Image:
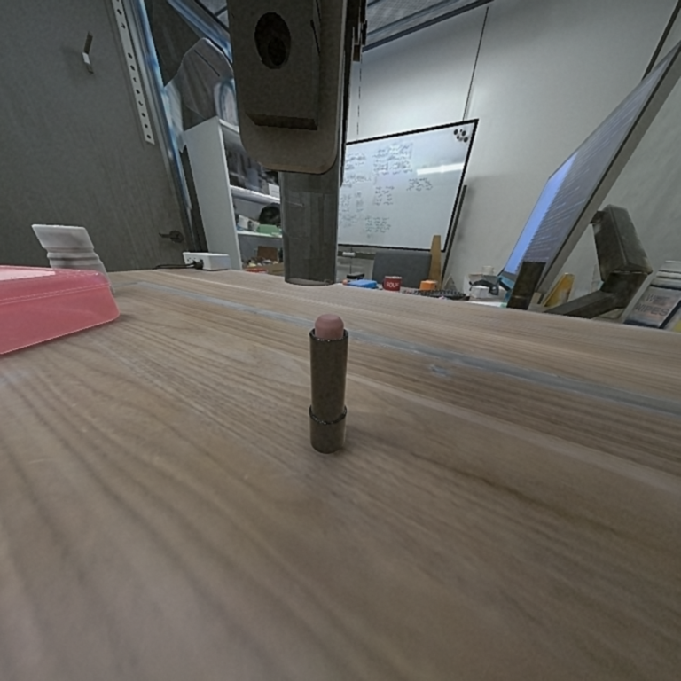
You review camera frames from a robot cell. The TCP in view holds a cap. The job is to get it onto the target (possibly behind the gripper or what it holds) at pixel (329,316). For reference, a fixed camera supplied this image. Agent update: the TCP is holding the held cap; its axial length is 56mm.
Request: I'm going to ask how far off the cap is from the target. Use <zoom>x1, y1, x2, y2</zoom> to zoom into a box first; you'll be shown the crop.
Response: <zoom>200, 120, 420, 340</zoom>
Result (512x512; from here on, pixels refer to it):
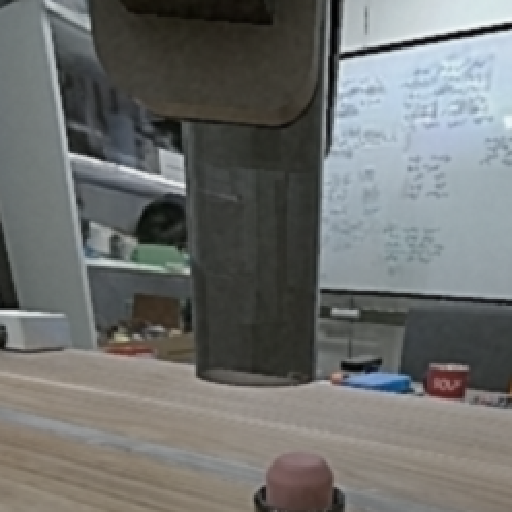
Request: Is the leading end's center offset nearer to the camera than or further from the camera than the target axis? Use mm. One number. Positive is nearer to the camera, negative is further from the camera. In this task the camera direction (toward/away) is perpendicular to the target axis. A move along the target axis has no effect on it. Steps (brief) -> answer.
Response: Leading end at (257, 376), target at (300, 458)
Gap along the axis ≈ 13.0 mm
Pushed straight on, it lands at (258, 455)
Its miss has a component of 2.3 px further from the camera
Scale that way ≈ 1.92 px/mm
Offset = 2.3 / 1.92 = 1.2 mm
=> -1.2
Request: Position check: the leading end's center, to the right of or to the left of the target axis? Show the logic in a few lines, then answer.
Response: Leading end at (257, 376), target at (300, 458)
Gap along the axis ≈ 13.0 mm
Pushed straight on, it lands at (258, 455)
Its miss has a component of 41.6 px to the left
Scale that way ≈ 5.97 px/mm
Offset = 41.6 / 5.97 = 7.0 mm
=> Left
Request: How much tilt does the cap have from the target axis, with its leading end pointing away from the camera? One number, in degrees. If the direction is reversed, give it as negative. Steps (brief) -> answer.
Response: Leading end at (257, 376)
30 mm back along its center line: (254, 139)
If it were straight, that would be at (251, 139)
The difference has a component of 0.5 px further from the camera
At about 2.16 px/mm, that's 0.5 / 2.16 = 0.2 mm
Its top leans asin(0.2 / 30) = 0° that way
=> 0
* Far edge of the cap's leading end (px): (259, 367)
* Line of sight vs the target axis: 71°
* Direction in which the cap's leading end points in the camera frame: [-0.05, 0.91, 0.42]
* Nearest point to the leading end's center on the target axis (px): (301, 378)
